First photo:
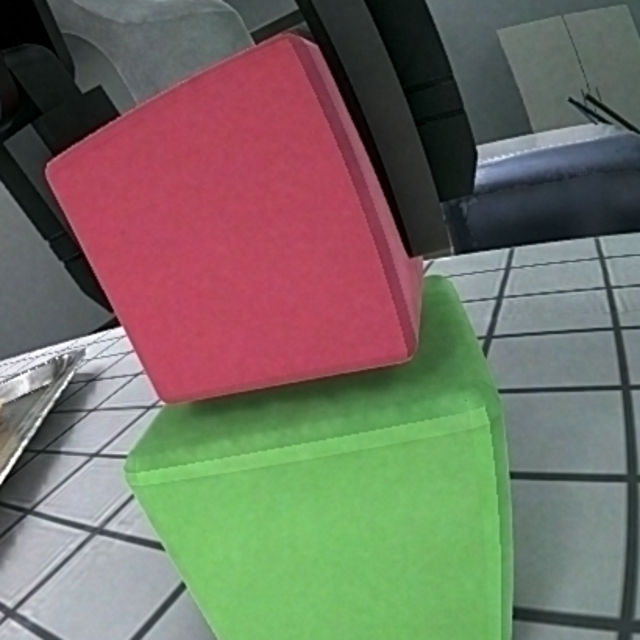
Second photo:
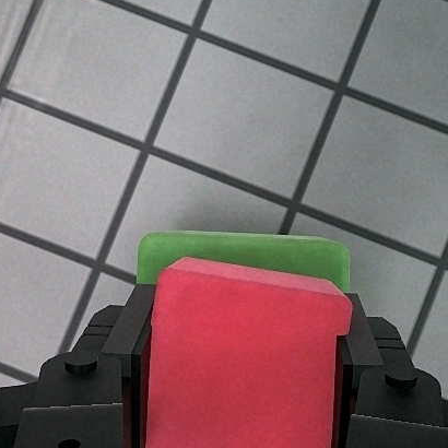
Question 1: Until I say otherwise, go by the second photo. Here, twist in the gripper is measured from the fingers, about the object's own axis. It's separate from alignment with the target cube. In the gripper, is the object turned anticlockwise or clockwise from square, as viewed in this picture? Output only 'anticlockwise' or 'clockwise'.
clockwise

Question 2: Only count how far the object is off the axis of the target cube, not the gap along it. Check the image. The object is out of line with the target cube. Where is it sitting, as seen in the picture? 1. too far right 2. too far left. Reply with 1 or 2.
1

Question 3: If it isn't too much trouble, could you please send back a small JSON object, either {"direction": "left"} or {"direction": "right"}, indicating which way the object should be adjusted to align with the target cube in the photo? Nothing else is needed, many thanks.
{"direction": "left"}

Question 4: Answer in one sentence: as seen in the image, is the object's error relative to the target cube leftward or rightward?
Its error is rightward.

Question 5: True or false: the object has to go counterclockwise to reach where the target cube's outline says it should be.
True.
